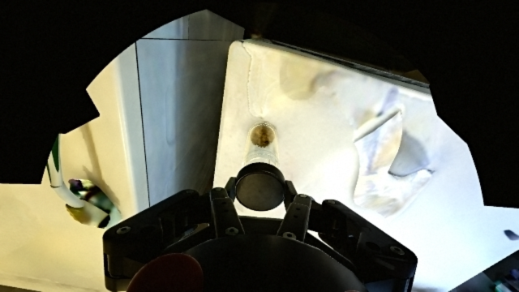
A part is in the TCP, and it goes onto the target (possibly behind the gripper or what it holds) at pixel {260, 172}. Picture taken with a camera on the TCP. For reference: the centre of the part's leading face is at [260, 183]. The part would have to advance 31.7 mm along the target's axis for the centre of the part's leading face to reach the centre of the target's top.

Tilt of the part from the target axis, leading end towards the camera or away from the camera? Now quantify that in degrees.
3° away

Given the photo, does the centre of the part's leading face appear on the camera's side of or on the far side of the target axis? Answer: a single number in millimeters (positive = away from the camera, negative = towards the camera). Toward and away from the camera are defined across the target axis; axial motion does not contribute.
-11.4

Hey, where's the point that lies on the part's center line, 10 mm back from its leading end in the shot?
[260, 189]

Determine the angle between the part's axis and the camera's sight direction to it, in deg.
38

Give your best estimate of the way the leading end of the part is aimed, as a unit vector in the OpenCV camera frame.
[0.04, -0.45, 0.89]

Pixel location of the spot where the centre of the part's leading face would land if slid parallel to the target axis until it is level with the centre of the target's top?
[261, 164]

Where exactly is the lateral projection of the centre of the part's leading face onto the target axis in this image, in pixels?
[258, 191]
